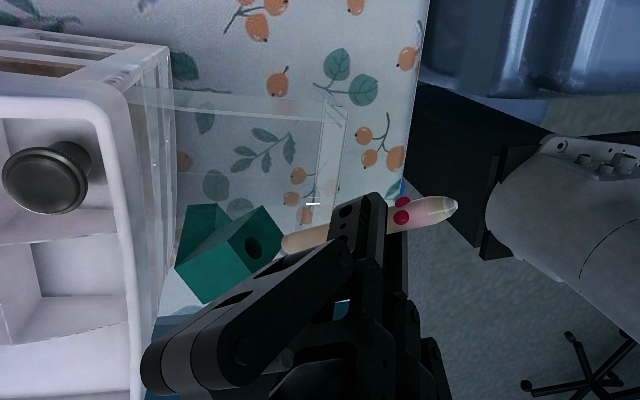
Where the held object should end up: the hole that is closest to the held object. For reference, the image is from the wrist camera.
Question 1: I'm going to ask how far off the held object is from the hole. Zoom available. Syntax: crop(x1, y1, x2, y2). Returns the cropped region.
crop(230, 180, 360, 310)
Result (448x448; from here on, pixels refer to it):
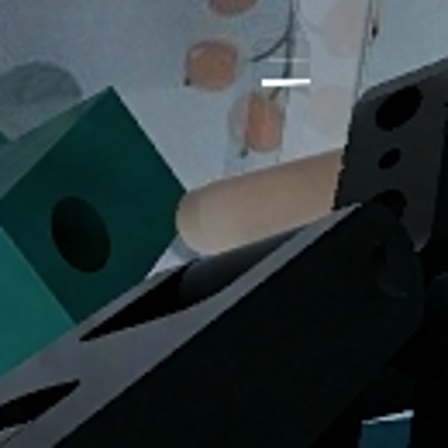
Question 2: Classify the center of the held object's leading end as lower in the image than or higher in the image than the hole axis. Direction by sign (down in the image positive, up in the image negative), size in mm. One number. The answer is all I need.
5.6
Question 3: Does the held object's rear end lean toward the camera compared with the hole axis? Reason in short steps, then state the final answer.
If it were straight, the held object would be seen about 54° from end-on
It's seen about 47° from end-on
Its rear end leans 54 - 47 = 7° toward the camera, so its leading end points away from the camera
Final answer: Yes
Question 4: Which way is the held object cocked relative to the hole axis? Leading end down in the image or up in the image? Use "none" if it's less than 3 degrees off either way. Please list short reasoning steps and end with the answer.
Leading end at (186, 224)
20 mm back along its center line: (286, 200)
If it were straight, that would be at (288, 177)
The difference has a component of 20.3 px down in the image
At about 6.97 px/mm, that's 20.3 / 6.97 = 2.9 mm
Its rear end leans asin(2.9 / 20) = 8° that way, so its leading end points up in the image
Final answer: Up
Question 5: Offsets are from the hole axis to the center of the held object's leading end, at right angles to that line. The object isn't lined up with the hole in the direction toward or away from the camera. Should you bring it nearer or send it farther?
Nearer
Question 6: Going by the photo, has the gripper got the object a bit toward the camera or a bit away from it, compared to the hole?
A bit away from the camera, 5.5 mm.
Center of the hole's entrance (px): (81, 234)
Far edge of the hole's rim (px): (105, 223)
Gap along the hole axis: 14.8 mm
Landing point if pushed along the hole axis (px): (117, 256)
